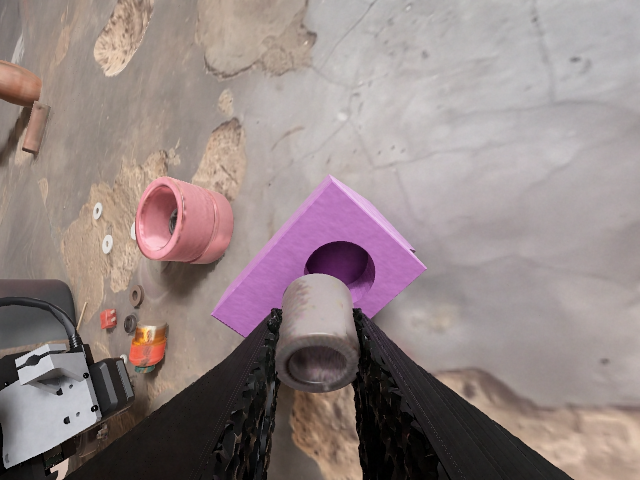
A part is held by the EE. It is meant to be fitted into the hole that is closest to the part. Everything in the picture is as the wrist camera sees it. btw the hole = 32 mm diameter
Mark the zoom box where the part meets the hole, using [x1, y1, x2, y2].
[210, 160, 430, 380]
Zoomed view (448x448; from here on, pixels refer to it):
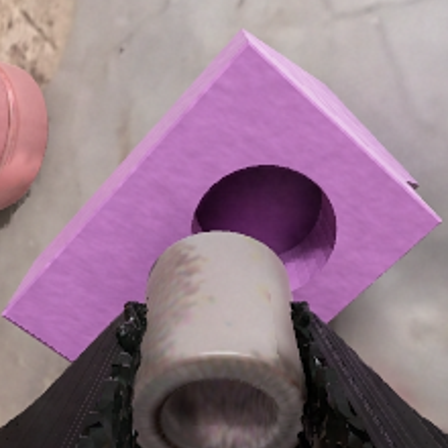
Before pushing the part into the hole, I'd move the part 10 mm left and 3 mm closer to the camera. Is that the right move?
Not yet. That move goes the wrong way. Tilt the part's back end 9 degrees closer to the camera, pivoting on its leading end. Move the part 10 mm right and 3 mm closer to the camera. Then slide it straight in.
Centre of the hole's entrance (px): (263, 233)
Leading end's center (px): (218, 287)
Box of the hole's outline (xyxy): [190, 164, 336, 296]
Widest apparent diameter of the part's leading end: 141 px
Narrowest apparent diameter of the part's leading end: 109 px
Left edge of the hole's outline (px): (191, 240)
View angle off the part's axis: 41 degrees
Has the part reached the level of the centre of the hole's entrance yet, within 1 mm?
No
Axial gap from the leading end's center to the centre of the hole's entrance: 15 mm
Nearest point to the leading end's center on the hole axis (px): (270, 268)
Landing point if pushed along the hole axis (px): (217, 251)
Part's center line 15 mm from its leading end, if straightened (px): (218, 335)
